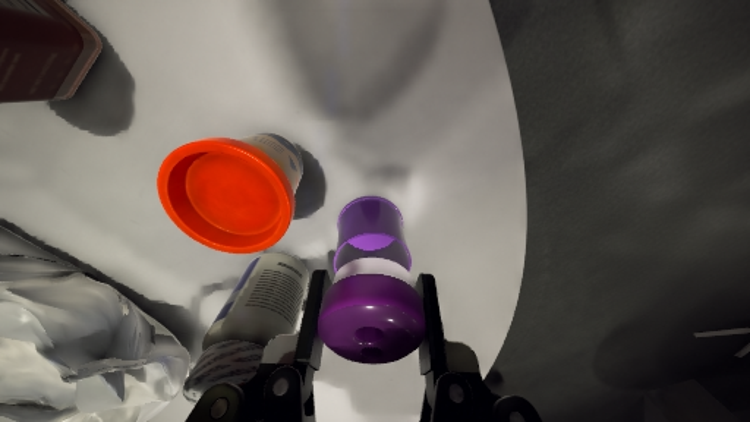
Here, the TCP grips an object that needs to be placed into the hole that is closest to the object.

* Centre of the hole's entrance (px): (372, 265)
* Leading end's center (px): (373, 286)
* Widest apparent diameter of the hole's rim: 73 px
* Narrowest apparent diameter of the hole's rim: 56 px
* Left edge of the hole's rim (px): (335, 267)
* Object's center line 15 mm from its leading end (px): (372, 313)
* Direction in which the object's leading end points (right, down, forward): [0.03, -0.56, 0.83]
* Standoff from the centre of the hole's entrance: 16 mm
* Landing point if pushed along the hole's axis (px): (372, 264)
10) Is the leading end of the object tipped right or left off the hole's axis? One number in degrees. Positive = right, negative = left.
4.8
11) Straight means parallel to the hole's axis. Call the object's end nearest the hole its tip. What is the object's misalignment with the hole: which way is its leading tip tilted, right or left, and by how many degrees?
Right, 4.8 degrees
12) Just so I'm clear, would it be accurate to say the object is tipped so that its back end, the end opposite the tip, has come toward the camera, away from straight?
No
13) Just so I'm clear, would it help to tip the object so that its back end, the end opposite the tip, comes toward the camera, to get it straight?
Yes
